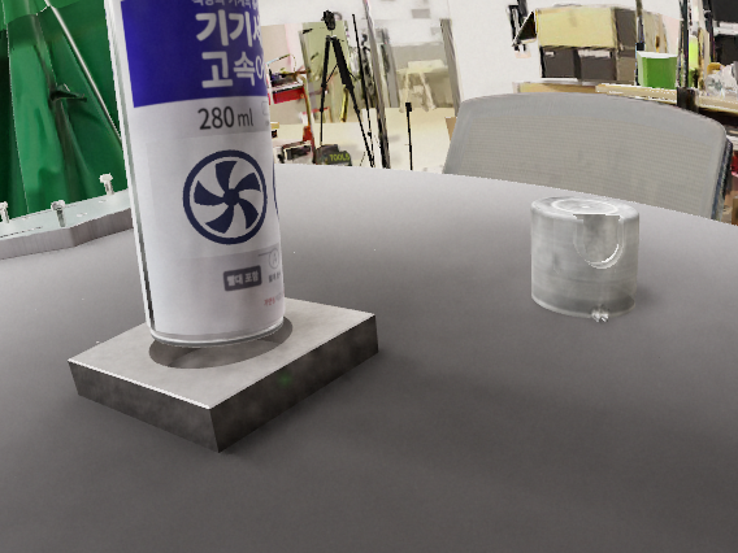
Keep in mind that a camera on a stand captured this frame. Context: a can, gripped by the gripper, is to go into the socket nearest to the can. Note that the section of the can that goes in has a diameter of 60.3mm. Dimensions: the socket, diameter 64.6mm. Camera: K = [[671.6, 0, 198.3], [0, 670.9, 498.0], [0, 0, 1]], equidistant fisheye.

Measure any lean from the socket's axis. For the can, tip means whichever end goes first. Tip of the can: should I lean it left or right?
Right.
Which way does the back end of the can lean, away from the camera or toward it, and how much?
Away from the camera, 4 degrees.
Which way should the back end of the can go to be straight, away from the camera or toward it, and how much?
Toward the camera, 4 degrees.
